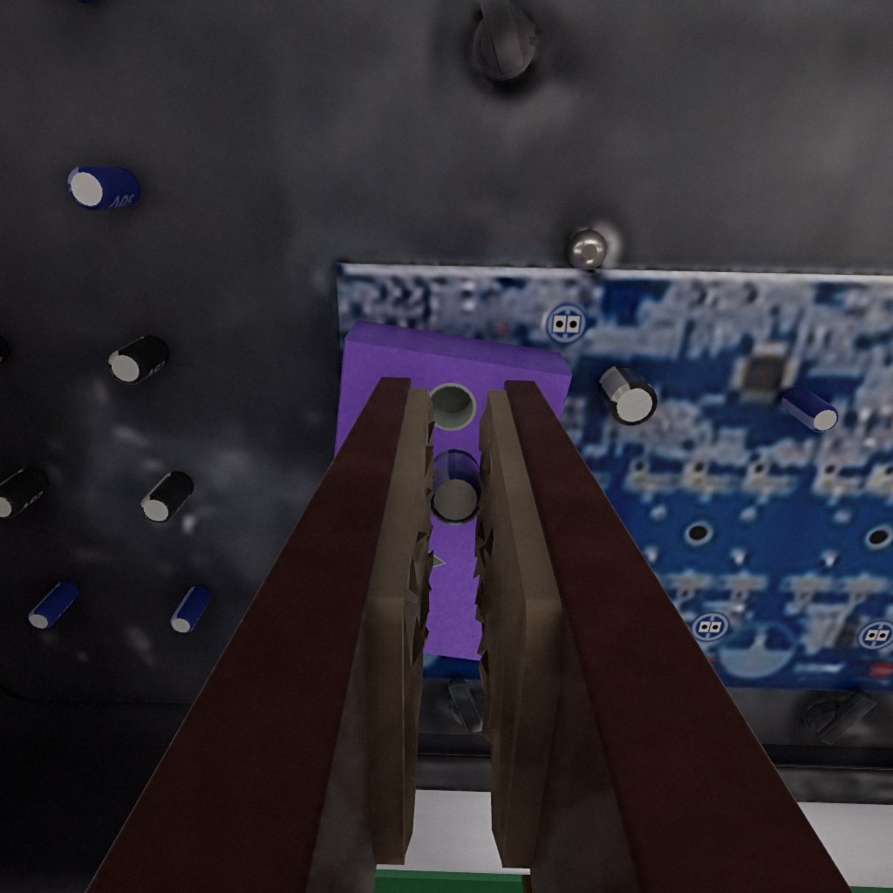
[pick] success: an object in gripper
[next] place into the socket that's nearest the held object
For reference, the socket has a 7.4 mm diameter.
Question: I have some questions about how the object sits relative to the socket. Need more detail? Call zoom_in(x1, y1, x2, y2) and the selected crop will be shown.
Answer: zoom_in(340, 310, 600, 570)
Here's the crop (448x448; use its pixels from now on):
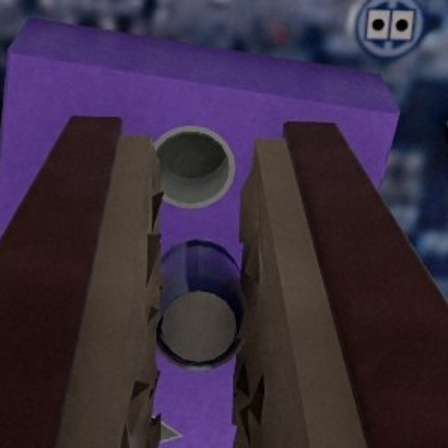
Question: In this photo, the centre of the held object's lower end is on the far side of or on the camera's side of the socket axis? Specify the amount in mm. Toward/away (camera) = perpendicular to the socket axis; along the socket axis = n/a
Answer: Camera's side, 2 mm
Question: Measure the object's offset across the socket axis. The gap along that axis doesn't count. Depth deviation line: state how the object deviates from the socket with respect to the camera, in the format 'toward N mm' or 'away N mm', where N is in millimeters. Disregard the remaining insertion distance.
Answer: toward 2 mm
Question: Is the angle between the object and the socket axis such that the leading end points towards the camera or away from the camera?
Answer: Away
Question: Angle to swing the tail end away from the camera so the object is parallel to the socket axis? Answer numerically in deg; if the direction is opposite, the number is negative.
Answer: 11
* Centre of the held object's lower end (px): (197, 278)
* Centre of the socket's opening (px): (190, 167)
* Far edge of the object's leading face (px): (196, 319)
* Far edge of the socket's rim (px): (189, 203)
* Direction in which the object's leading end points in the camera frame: [0.00, -0.24, 0.97]
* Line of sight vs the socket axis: 21 deg
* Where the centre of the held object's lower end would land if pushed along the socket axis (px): (199, 151)
